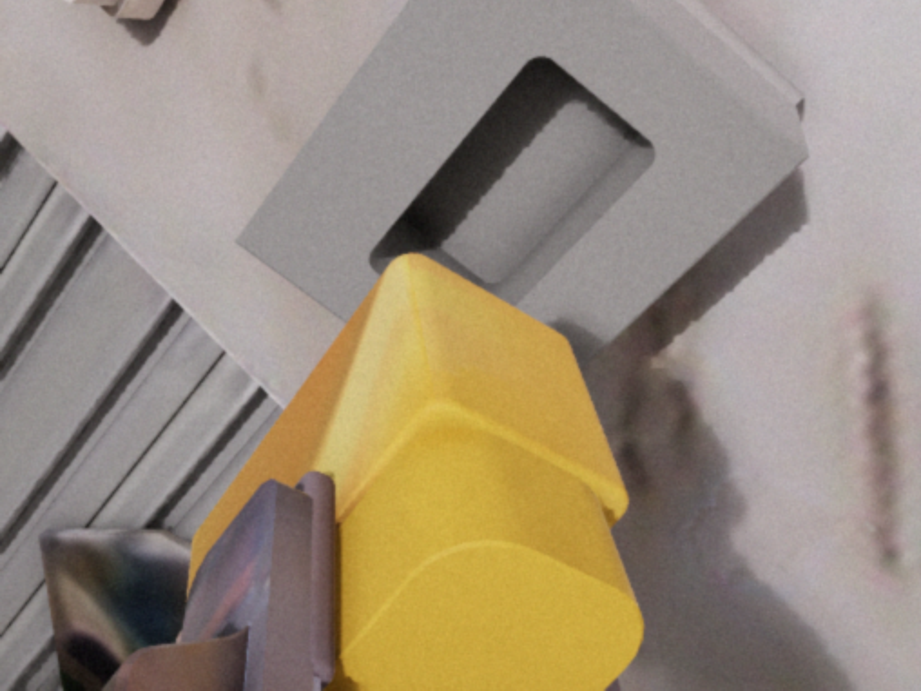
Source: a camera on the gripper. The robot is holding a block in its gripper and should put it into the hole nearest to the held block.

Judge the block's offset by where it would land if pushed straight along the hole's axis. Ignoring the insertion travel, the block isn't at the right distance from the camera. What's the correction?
Bring it closer to the camera.
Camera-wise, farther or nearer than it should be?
Farther
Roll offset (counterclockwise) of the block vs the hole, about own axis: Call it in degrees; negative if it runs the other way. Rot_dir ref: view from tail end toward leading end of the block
2
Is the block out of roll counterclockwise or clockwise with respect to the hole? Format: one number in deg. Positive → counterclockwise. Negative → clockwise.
2
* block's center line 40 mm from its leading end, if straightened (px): x=298, y=641
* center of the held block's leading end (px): x=376, y=449
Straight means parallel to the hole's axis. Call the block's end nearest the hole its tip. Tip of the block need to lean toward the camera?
Yes
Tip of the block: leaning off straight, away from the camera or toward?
Away
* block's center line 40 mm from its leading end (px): x=396, y=640
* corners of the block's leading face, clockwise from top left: x=403, y=242, x=580, y=344, x=353, y=616, x=183, y=548
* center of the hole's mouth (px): x=504, y=210
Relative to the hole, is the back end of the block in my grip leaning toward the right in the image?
Yes
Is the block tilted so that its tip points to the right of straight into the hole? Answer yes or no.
no
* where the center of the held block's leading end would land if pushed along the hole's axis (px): x=469, y=217
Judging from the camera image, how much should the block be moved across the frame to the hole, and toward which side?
6.9 mm toward the right
